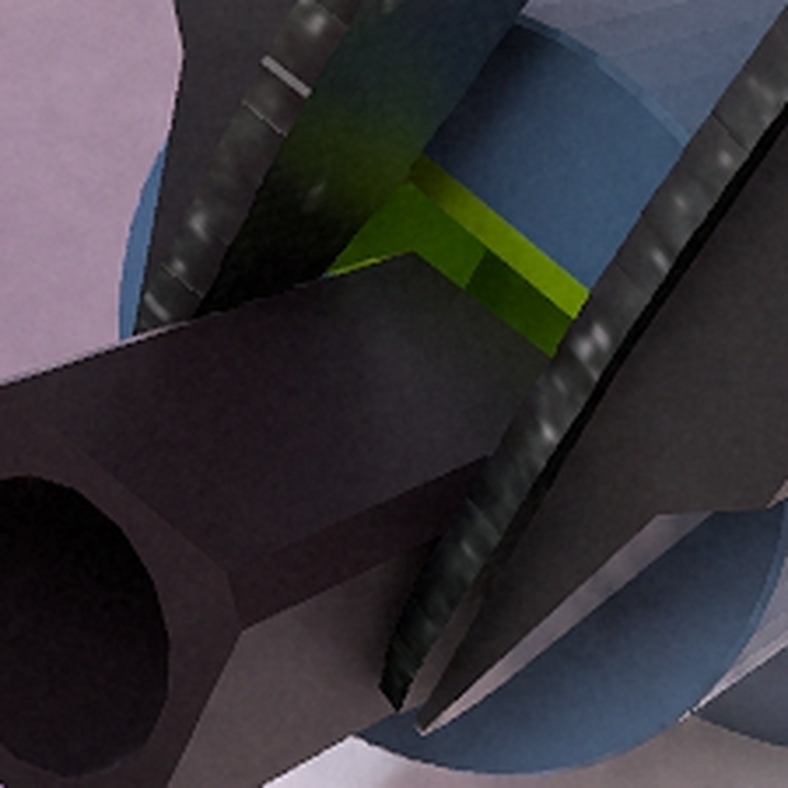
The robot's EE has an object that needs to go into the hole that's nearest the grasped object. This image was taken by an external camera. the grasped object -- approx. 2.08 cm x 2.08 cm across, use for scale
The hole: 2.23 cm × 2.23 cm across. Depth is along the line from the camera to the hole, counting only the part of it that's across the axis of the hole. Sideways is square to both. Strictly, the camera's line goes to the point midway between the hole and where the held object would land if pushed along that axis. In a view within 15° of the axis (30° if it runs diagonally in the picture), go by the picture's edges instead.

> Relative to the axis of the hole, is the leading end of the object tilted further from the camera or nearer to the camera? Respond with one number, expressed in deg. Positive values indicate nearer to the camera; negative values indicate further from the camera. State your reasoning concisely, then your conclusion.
If it were straight, the object would be seen about 36° from end-on
It's seen about 38° from end-on
Its tail end leans 38 - 36 = 2° further from the camera, so its leading end points nearer to the camera
Answer: 2

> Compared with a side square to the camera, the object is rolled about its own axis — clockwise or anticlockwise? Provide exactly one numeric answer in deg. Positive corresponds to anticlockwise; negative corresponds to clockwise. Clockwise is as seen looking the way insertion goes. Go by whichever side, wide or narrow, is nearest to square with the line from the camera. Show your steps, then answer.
Across its leading end, its midline runs from x=351, y=356 to x=574, y=535
Square to the camera, that would run from x=400, y=305 to x=522, y=583
So it's rolled about 33° anticlockwise
Answer: 33

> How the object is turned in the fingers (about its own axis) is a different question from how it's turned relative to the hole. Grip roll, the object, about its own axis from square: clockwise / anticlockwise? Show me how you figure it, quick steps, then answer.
Across its leading end, its midline runs from x=351, y=356 to x=574, y=535
Square in the fingers, that would run from x=358, y=343 to x=566, y=547
So it's rolled about 7° anticlockwise
Answer: anticlockwise

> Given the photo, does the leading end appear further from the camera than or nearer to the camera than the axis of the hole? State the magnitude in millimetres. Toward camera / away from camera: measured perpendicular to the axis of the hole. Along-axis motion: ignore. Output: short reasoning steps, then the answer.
Leading end at x=461, y=444, hole at x=434, y=396
Gap along the axis ≈ 1.5 mm
Pushed straight in, it lands at x=473, y=438
Its miss has a component of 18.6 px nearer to the camera
Scale that way ≈ 12.44 px/mm
Offset = 18.6 / 12.44 = 1.5 mm
Answer: nearer, 1.5 mm
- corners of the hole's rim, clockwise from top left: x=385, y=161, x=639, y=373, x=482, y=626, x=245, y=417
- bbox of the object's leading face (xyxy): [296, 236, 638, 649]
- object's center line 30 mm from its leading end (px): x=156, y=578
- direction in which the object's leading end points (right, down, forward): [0.46, -0.19, 0.87]
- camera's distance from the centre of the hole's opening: 18.8 cm
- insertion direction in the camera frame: [0.44, -0.19, 0.88]
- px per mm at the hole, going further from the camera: 12.4
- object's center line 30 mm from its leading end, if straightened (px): x=168, y=578
